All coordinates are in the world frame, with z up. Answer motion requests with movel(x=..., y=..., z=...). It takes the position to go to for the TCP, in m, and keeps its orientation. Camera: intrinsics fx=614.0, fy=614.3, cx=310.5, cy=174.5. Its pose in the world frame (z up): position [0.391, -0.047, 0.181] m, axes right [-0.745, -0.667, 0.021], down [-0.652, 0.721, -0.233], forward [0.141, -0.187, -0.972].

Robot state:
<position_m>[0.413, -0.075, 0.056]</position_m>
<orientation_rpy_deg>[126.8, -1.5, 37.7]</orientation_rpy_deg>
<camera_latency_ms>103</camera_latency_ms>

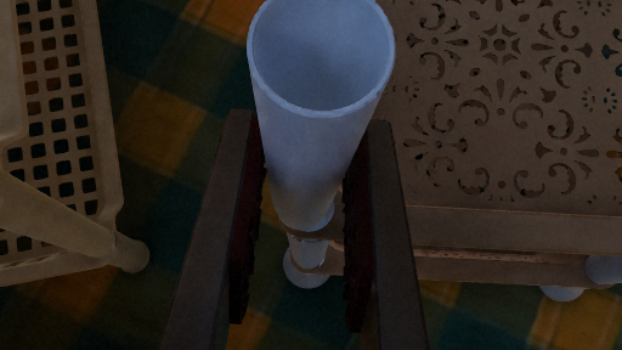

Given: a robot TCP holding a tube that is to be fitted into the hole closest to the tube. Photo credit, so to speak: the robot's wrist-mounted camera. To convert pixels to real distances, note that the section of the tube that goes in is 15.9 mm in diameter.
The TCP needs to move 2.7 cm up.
movel(x=0.413, y=-0.075, z=0.083)

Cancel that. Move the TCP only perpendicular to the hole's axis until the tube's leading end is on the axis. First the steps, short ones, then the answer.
Now at [0.413, -0.075, 0.056]
Move by [-0.002, -0.002, 0.000]
x: 0.413 - 0.002 = 0.411
y: -0.075 - 0.002 = -0.077
z: 0.056 + 0.000 = 0.056
Answer: movel(x=0.411, y=-0.077, z=0.056)
